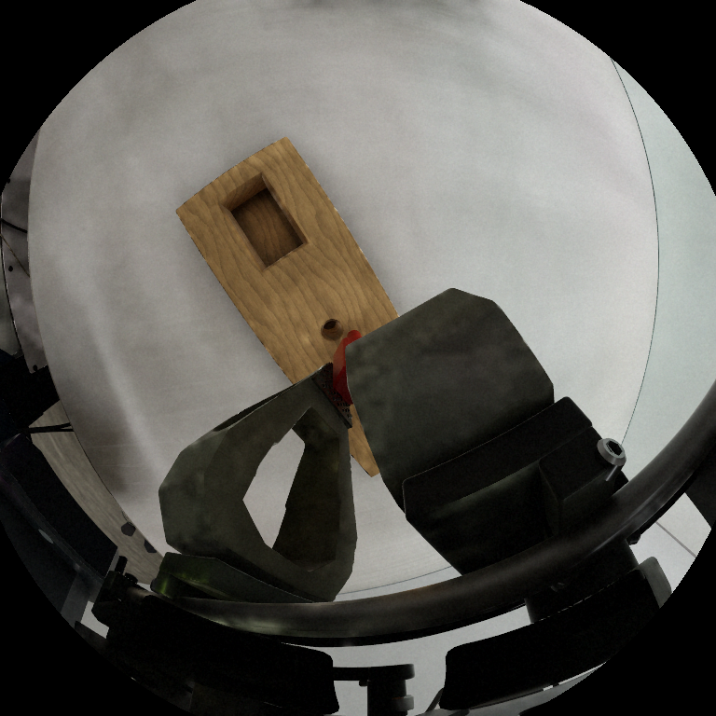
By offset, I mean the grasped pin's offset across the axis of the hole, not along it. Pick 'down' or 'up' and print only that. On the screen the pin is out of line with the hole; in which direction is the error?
down
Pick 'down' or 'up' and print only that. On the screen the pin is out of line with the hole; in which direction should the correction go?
up
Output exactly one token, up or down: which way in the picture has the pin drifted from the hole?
down
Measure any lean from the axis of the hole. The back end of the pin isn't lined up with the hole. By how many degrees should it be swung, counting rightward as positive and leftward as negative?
+7°
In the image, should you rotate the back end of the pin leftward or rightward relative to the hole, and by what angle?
Rightward, 7°
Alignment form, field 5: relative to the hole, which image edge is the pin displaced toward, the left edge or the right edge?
Right edge
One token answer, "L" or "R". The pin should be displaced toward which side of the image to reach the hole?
L
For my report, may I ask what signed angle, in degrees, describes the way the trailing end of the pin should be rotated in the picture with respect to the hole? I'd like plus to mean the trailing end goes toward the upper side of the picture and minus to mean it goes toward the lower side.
+11°
